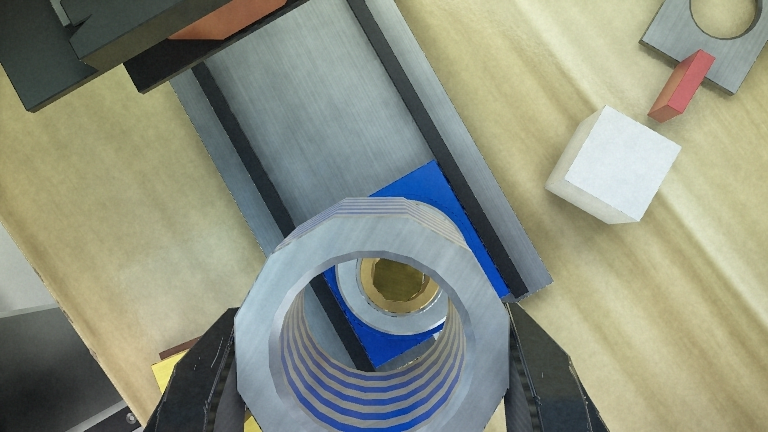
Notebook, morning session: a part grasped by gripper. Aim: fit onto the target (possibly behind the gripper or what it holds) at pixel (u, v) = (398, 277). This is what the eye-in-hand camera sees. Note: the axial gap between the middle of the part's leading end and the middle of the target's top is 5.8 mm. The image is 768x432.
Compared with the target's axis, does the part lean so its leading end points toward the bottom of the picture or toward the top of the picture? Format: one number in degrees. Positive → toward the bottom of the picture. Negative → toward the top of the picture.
-7
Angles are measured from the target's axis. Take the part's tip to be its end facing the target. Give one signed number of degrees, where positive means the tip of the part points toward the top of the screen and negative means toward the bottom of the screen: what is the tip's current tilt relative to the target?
7
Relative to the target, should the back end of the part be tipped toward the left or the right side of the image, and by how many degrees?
Toward the left side, 2 degrees
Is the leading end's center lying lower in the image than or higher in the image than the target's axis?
lower
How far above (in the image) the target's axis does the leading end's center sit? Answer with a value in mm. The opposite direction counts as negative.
-5
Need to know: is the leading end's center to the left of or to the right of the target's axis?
left
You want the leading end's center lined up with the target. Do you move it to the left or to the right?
right
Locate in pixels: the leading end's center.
[375, 300]
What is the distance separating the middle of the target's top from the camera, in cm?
18.4 cm
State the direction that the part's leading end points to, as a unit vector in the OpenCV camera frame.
[0.00, -0.09, 1.00]
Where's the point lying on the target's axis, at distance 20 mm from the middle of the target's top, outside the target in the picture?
[396, 281]
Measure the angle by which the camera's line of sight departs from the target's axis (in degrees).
3°
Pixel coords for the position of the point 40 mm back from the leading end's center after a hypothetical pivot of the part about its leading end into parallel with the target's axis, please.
[365, 318]
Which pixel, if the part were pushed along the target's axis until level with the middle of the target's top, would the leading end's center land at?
[377, 298]
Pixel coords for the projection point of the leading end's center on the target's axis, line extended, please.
[397, 278]
